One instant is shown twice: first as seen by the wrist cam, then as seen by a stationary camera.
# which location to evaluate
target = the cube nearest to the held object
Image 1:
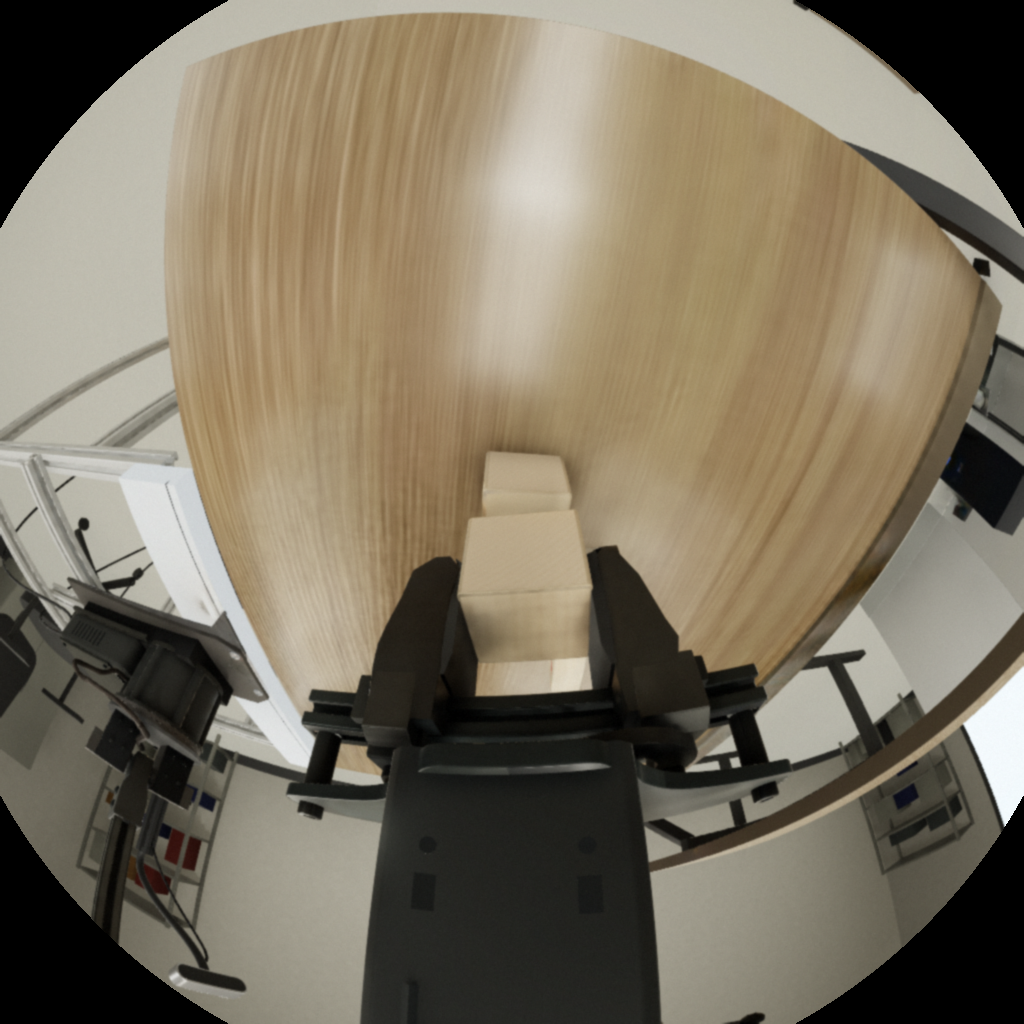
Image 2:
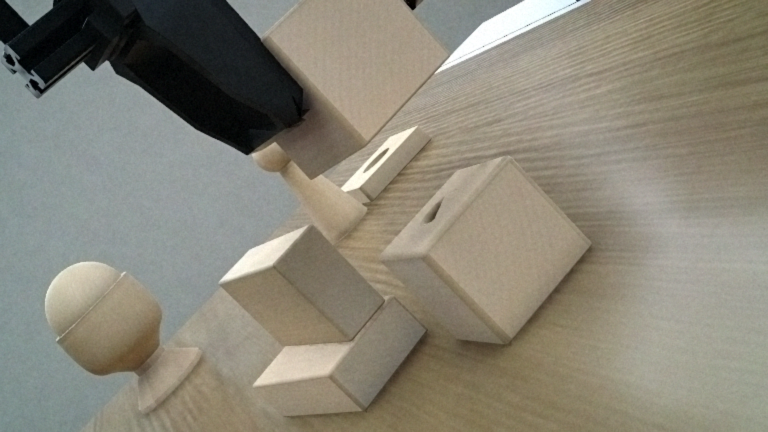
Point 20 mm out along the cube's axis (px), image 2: (380, 145)
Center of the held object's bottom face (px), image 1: (527, 553)
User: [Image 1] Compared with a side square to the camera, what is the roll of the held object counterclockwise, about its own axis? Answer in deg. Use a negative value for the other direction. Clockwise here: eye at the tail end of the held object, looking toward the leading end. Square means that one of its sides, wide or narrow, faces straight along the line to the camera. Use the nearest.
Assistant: 3.0
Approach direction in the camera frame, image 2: [0.69, 0.70, 0.18]
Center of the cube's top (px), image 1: (524, 526)
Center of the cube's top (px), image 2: (439, 207)
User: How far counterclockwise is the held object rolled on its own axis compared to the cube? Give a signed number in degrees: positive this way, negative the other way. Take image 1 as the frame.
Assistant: 9.9
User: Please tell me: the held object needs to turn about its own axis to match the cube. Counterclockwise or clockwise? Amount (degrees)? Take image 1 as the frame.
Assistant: 9.9° clockwise
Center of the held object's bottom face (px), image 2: (379, 119)
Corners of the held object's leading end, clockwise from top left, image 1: (468, 517), (578, 507), (578, 583), (484, 590)
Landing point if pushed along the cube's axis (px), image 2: (457, 201)
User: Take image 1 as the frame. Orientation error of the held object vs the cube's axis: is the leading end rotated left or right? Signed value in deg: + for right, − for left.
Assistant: 0.8
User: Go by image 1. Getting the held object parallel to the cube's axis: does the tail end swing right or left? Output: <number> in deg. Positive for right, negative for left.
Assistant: 0.8
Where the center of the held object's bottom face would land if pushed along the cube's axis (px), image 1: (524, 505)
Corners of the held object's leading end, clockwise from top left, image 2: (391, 96), (453, 54), (365, 148), (310, 181)
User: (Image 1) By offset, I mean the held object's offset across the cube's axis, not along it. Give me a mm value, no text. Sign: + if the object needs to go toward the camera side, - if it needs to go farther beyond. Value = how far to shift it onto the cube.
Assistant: -9
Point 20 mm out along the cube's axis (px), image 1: (527, 563)
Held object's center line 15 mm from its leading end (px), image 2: (332, 69)
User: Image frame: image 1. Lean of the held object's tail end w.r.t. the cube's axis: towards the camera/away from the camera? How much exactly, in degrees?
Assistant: 0.0°
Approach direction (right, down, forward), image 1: [-0.01, -0.58, 0.81]
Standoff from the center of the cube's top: 25 mm
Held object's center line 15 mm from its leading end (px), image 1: (528, 589)
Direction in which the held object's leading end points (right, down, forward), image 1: [0.00, -0.58, 0.81]
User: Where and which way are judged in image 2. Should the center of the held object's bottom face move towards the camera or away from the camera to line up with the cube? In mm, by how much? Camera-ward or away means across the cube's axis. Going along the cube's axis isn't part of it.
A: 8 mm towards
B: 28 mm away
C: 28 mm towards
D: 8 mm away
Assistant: D
